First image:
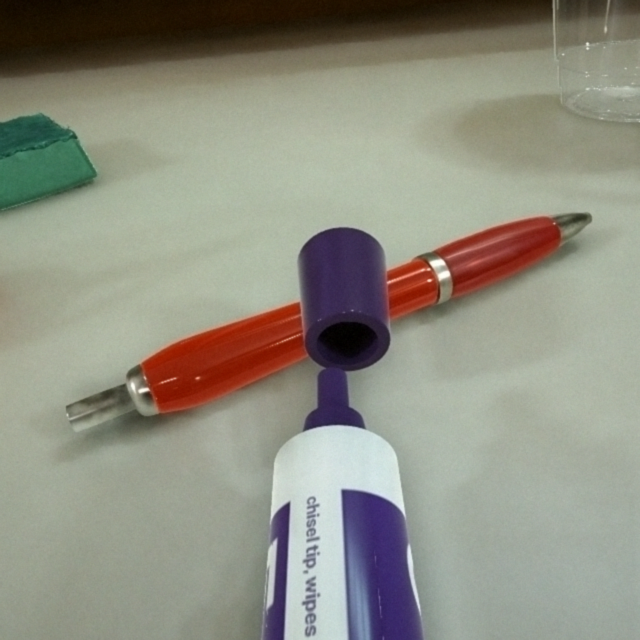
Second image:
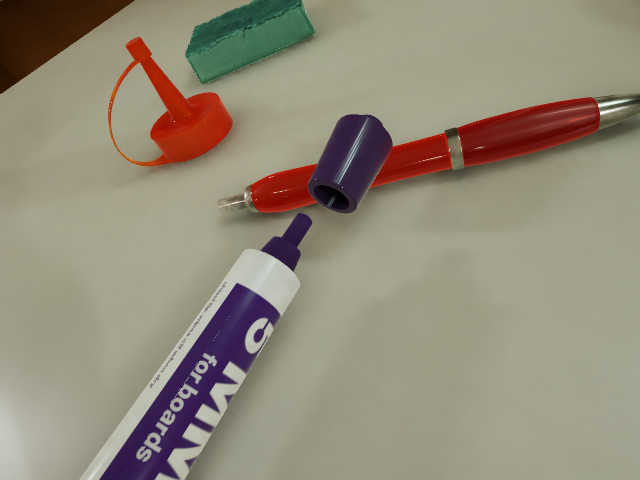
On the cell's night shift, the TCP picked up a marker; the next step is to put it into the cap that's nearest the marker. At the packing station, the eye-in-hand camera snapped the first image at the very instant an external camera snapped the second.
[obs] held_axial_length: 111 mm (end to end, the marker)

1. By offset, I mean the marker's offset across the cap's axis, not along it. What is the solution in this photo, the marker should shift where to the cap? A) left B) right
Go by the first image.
B

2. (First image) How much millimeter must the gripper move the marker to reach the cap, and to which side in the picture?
3 mm to the right

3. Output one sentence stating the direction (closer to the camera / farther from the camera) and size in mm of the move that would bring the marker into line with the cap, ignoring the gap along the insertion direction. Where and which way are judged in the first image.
Move it 2 mm farther from the camera.

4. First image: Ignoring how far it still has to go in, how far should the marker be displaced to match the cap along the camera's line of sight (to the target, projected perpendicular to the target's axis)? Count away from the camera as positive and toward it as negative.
+2 mm

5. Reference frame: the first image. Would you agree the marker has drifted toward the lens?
Yes

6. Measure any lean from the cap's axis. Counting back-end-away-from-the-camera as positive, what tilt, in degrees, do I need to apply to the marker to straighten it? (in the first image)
6 degrees
